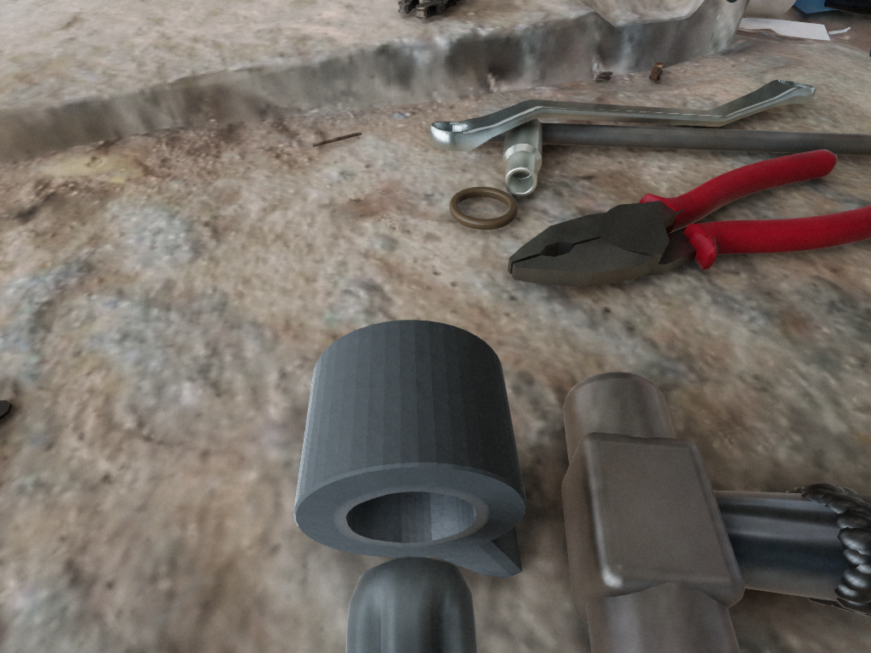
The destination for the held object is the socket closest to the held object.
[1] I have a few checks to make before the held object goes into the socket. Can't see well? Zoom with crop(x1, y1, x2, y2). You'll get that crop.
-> crop(280, 403, 530, 653)
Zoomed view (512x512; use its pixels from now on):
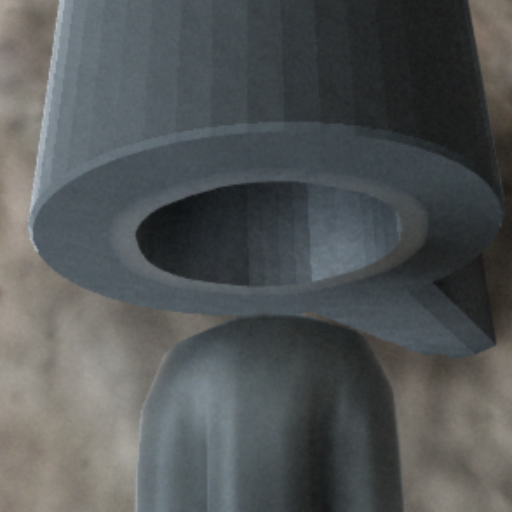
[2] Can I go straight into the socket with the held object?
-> No. Move the held object 2.6 mm farther from the camera. Then push it straight in.
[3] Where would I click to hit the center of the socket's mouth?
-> (270, 239)
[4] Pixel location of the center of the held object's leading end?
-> (266, 333)
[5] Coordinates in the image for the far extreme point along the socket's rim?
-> (271, 286)
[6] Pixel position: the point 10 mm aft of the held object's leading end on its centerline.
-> (271, 464)
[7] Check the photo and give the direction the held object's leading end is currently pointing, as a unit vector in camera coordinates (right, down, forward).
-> [-0.07, -0.72, 0.69]
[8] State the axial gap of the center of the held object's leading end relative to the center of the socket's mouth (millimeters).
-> 9.2 mm
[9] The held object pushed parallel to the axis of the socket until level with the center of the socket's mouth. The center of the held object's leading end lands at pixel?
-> (264, 228)
